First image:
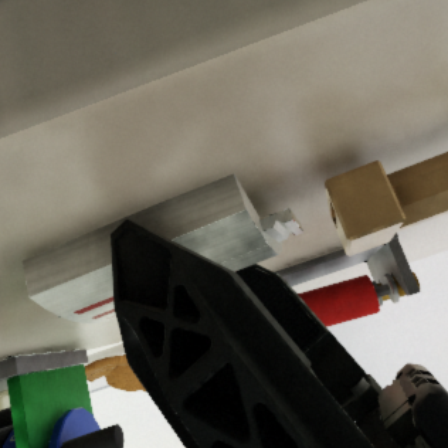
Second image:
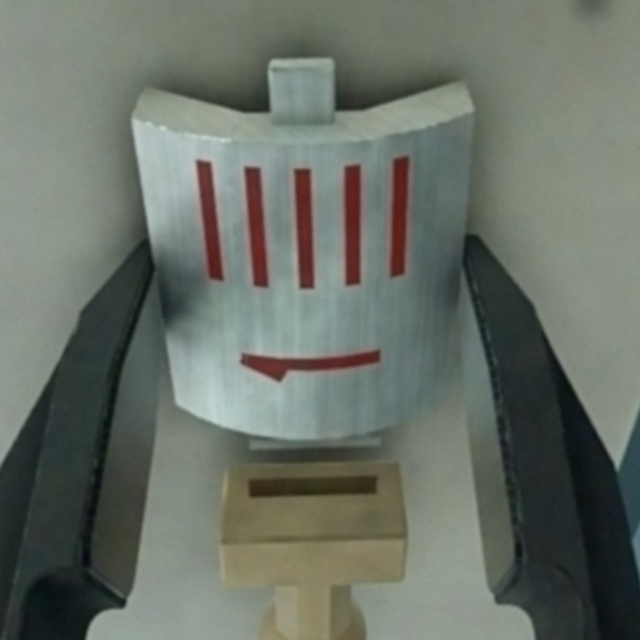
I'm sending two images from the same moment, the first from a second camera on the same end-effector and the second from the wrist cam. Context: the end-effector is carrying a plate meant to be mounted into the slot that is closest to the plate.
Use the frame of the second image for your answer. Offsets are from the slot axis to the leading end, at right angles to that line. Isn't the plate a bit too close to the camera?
No

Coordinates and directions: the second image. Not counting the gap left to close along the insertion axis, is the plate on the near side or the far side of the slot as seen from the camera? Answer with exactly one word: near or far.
far

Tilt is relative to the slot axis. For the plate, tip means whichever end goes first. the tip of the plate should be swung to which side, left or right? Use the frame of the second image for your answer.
left
